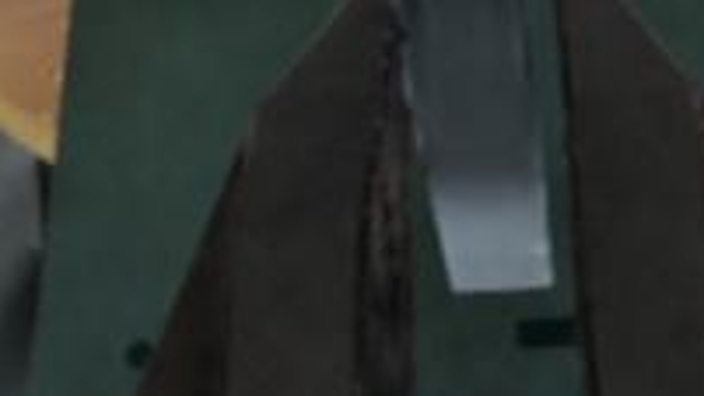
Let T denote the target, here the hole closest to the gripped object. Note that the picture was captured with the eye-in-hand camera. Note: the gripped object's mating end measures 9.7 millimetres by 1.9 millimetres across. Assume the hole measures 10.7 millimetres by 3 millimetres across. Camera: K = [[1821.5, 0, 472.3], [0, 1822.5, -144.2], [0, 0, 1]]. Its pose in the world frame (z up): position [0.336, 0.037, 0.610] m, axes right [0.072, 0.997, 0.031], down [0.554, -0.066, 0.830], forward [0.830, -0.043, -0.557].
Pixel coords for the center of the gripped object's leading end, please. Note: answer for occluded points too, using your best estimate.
(502, 281)
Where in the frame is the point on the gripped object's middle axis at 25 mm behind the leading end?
(484, 178)
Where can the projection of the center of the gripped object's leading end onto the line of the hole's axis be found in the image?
(563, 293)
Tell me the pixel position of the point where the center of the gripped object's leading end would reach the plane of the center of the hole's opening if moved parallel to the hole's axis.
(509, 319)
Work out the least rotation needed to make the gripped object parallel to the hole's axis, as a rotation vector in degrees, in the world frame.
[0, -1, 0]
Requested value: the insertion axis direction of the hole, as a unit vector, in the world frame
[1.00, 0.00, 0.00]
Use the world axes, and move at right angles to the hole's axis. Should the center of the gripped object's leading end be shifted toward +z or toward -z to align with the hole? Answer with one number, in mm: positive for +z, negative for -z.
2
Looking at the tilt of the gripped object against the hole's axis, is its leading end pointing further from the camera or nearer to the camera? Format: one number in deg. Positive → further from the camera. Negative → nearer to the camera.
1
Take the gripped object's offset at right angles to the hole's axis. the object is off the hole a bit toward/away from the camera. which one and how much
away, 2 mm
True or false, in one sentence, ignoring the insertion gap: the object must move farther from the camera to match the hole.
False, it must not move farther from the camera.
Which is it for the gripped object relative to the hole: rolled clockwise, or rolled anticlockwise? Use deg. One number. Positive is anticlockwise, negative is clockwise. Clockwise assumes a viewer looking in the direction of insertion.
0
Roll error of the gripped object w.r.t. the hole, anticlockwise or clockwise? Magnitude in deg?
0°
